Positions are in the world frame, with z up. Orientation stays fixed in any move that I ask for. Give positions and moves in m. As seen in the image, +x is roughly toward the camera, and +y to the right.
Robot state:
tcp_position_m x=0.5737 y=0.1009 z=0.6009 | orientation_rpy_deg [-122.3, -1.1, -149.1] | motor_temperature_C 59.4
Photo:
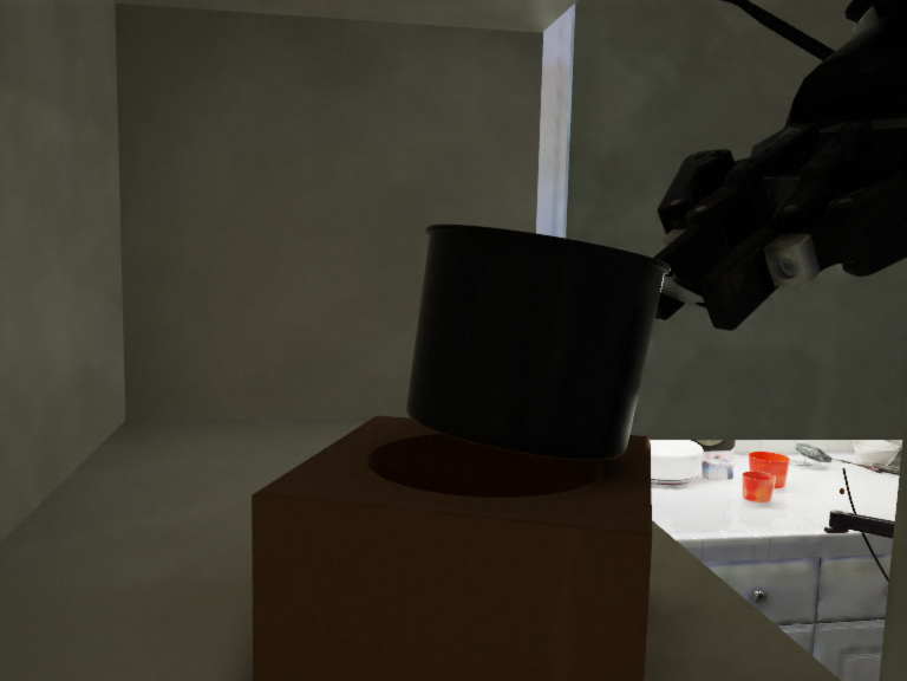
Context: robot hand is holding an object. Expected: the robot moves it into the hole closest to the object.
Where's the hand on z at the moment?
0.6009
